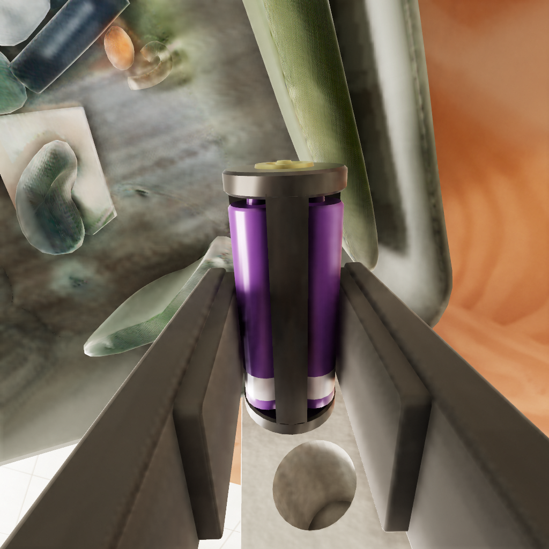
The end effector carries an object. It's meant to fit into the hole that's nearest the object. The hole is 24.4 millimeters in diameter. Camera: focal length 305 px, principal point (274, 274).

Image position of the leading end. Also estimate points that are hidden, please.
(289, 397)

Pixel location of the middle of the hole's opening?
(313, 479)

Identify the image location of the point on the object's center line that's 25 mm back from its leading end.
(287, 307)

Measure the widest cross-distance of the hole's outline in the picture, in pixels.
92

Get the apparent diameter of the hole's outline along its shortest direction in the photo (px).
82

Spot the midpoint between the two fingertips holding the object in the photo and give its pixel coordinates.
(286, 311)

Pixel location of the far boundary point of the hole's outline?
(298, 445)

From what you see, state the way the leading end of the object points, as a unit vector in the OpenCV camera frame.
[0.04, 0.92, 0.40]

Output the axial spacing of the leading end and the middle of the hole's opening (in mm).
31.5

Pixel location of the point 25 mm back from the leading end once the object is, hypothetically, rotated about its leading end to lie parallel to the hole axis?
(252, 312)

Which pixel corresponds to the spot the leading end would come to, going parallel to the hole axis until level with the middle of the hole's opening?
(325, 478)

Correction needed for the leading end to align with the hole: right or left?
left

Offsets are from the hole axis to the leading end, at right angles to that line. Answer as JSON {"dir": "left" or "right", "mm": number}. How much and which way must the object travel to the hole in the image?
{"dir": "left", "mm": 3.3}

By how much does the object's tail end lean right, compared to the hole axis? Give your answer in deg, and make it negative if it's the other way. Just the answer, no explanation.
+17

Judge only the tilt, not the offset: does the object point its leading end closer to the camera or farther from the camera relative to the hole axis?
farther

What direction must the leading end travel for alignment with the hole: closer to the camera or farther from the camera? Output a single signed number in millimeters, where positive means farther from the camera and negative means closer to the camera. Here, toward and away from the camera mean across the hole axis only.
+1.6

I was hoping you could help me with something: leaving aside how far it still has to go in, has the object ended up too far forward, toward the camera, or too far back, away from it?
forward
